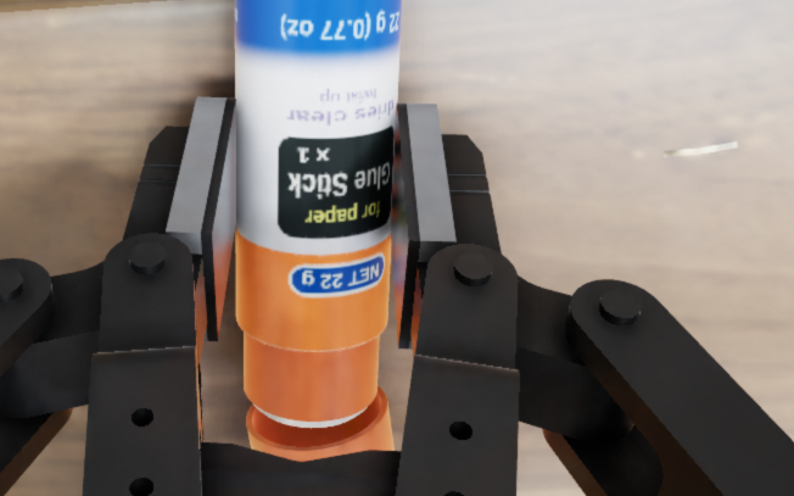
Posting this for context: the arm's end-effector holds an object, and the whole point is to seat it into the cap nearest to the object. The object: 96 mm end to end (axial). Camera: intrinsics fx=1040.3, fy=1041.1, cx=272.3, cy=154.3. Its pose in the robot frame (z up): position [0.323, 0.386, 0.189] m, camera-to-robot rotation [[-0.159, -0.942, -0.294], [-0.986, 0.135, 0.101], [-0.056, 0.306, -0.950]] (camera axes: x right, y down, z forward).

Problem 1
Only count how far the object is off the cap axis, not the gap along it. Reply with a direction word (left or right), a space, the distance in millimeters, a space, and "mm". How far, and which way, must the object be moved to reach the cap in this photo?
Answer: right 0.8 mm
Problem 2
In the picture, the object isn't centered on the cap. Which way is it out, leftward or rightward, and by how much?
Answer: Leftward, 0.8 mm
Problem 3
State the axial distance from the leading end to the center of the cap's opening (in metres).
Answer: 0.0049 m
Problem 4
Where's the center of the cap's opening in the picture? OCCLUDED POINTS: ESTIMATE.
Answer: (316, 408)
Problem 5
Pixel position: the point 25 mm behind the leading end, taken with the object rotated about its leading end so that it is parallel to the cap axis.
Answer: (289, 275)
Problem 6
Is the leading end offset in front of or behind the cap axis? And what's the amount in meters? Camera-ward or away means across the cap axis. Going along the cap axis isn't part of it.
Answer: in front, 0.0038 m
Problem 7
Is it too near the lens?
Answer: Yes
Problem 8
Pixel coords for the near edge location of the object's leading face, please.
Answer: (315, 431)
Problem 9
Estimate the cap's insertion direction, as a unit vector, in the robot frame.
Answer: [-1.00, 0.00, 0.00]
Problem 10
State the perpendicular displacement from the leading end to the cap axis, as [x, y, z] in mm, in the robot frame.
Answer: [0.0, -0.4, -3.8]
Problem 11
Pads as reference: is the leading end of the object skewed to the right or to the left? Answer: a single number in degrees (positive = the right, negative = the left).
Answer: 0
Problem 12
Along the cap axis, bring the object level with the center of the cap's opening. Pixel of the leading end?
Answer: (314, 419)
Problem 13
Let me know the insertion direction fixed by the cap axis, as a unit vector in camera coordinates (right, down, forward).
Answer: [0.16, 0.94, 0.29]
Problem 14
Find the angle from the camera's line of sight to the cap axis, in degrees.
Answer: 59 deg
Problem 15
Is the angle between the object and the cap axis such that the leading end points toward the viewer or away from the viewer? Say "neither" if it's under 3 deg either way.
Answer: neither
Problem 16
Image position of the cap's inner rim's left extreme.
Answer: (251, 419)
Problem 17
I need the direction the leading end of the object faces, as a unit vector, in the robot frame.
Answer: [-0.99, 0.17, 0.00]
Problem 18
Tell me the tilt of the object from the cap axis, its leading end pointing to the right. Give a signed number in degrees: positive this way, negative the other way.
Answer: -9
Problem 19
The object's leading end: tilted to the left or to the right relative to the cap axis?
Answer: left
